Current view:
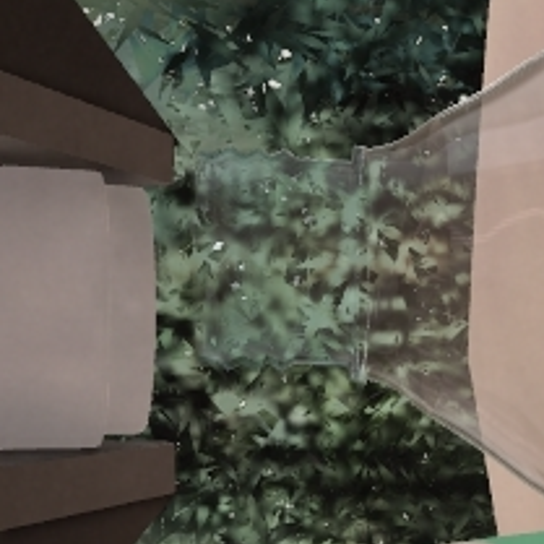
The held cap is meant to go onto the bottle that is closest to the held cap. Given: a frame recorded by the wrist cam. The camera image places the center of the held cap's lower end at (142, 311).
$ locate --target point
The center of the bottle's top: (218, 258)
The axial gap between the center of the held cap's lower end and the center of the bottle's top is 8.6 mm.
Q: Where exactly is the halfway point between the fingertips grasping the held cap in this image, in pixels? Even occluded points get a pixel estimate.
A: (68, 314)
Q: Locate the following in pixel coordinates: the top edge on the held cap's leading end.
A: (142, 187)
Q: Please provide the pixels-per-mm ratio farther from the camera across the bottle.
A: 0.4
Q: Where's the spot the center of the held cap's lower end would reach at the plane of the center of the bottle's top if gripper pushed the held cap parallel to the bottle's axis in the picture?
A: (218, 312)
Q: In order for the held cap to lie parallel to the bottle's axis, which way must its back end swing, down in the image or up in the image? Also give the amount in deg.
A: 0°
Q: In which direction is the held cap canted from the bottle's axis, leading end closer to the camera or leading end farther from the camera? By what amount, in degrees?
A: 11° farther
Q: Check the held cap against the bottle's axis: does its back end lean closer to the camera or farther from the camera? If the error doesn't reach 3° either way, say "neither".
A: Closer
